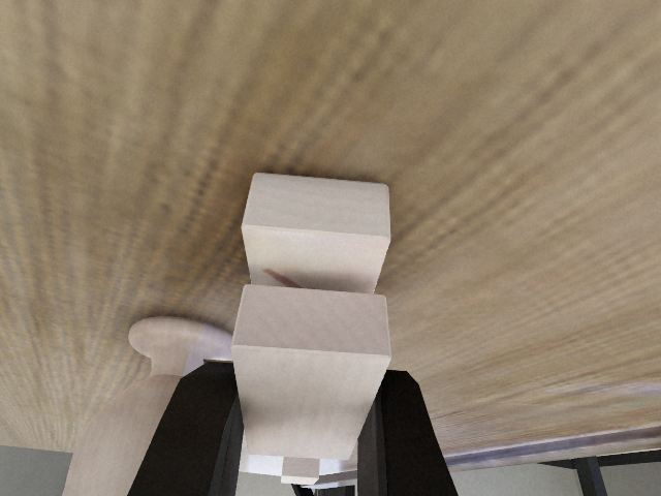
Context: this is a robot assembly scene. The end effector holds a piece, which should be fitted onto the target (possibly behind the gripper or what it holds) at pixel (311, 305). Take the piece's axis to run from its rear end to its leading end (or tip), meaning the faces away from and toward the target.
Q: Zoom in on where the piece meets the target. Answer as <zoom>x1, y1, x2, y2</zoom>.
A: <zoom>130, 130, 470, 470</zoom>
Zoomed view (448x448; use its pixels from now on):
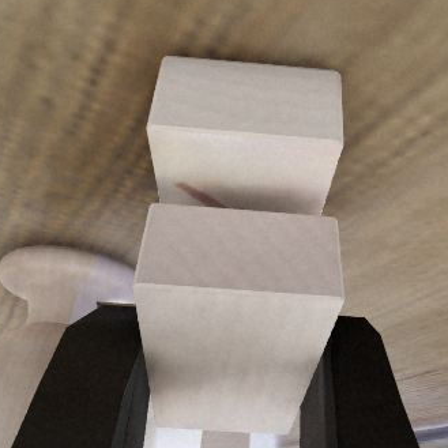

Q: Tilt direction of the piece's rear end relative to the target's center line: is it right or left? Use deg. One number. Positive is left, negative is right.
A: -1

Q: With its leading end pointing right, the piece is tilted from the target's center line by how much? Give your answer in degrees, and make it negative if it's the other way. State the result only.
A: -1

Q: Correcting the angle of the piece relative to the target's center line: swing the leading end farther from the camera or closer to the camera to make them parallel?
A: Closer

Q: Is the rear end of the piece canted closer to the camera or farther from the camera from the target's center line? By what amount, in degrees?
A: 9 degrees closer

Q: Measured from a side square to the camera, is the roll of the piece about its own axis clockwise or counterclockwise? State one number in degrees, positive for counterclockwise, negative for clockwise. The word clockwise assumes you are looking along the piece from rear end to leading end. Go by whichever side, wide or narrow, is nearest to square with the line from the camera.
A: -1

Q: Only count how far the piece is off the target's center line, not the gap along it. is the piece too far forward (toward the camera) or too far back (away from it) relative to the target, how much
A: too far back, 9.8 mm

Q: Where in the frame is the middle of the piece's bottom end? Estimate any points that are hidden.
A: (234, 302)

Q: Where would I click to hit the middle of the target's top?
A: (238, 231)

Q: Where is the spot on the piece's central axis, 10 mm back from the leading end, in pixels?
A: (230, 353)

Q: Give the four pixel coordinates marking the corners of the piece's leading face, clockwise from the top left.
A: (149, 200), (338, 215), (289, 368), (165, 360)

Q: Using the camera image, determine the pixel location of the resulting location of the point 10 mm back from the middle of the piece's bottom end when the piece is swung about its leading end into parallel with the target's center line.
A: (229, 355)
